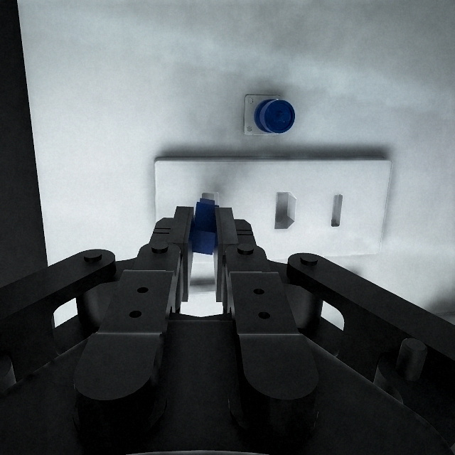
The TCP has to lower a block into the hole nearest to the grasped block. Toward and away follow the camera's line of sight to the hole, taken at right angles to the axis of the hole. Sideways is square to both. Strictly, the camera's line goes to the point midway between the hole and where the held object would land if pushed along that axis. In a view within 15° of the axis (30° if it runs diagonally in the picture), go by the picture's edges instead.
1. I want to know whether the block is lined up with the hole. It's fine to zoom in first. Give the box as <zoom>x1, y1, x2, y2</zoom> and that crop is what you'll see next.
<zoom>150, 180, 250, 280</zoom>
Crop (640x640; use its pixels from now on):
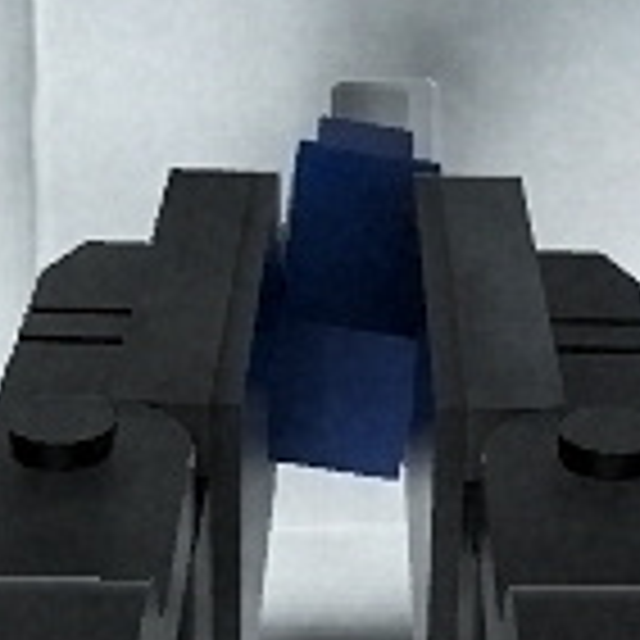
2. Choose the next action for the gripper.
Tilt the block's tail end 11 degrees to the right, pivoting on its leading end. Twist it 9 degrees anticlockwise, as seen from its tail end. Move the block 3.5 mm to the right and 2.2 mm further from the camera. Then guide it straight in.
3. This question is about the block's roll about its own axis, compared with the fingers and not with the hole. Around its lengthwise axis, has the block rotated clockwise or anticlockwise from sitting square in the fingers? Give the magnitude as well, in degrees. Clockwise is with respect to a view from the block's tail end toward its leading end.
9 degrees clockwise
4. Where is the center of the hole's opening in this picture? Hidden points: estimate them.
(382, 212)
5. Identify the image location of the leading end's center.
(344, 243)
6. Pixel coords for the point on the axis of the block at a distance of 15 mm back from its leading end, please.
(342, 328)
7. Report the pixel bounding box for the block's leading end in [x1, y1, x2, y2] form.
[277, 114, 413, 367]
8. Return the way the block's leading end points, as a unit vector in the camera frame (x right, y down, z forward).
[-0.04, -0.39, 0.92]
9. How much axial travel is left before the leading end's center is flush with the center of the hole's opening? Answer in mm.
8.6 mm
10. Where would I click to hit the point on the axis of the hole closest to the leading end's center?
(402, 244)
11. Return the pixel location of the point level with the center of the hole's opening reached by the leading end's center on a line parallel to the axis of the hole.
(327, 212)
